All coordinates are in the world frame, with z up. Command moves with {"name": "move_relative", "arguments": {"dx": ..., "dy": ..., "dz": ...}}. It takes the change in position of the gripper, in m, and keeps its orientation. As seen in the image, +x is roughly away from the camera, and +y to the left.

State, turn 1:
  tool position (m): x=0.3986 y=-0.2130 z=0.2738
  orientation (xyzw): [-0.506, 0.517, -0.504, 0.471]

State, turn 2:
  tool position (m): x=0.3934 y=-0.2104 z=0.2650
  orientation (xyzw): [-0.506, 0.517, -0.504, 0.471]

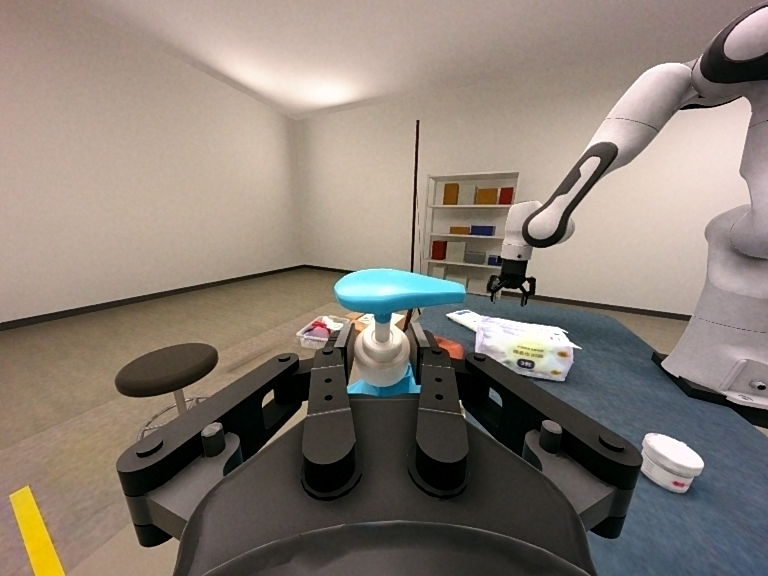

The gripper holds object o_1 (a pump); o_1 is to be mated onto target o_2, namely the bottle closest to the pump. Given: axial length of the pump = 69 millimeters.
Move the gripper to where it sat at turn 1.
{"name": "move_relative", "arguments": {"dx": 0.0052, "dy": -0.0026, "dz": 0.0088}}
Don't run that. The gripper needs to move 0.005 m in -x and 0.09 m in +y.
{"name": "move_relative", "arguments": {"dx": -0.0050, "dy": 0.0900, "dz": 0.0000}}
